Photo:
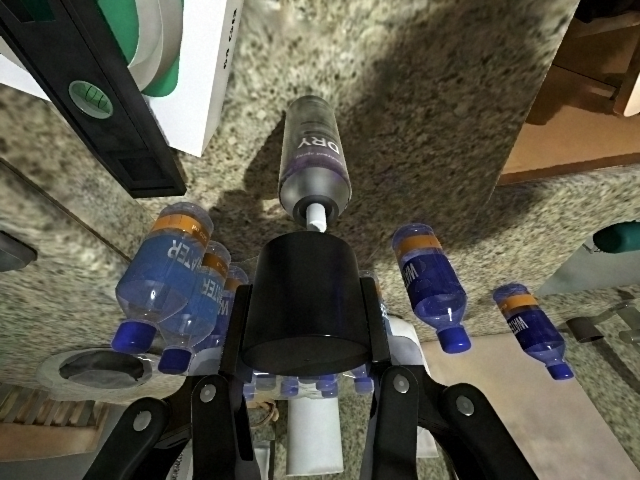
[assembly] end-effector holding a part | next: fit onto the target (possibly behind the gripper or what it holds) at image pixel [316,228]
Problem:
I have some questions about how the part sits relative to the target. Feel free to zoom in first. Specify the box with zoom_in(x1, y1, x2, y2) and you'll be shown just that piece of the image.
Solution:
zoom_in(230, 190, 380, 340)
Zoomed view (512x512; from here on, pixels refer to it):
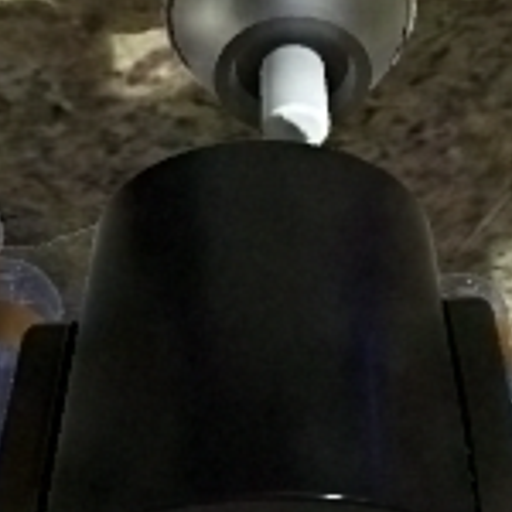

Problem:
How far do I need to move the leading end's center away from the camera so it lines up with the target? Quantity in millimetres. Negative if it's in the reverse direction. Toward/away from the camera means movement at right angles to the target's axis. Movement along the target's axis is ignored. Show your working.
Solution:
Leading end at [264, 255], target at [296, 132]
Gap along the axis ≈ 27.4 mm
Pushed straight on, it lands at [262, 129]
Its miss has a component of 4.3 px towards the camera
Scale that way ≈ 4.0 px/mm
Offset = 4.3 / 4.0 = 1.1 mm
Final answer: +1.1
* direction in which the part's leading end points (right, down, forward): [-0.04, -0.74, 0.67]
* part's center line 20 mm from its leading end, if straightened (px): [267, 372]
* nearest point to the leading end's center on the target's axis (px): [303, 257]
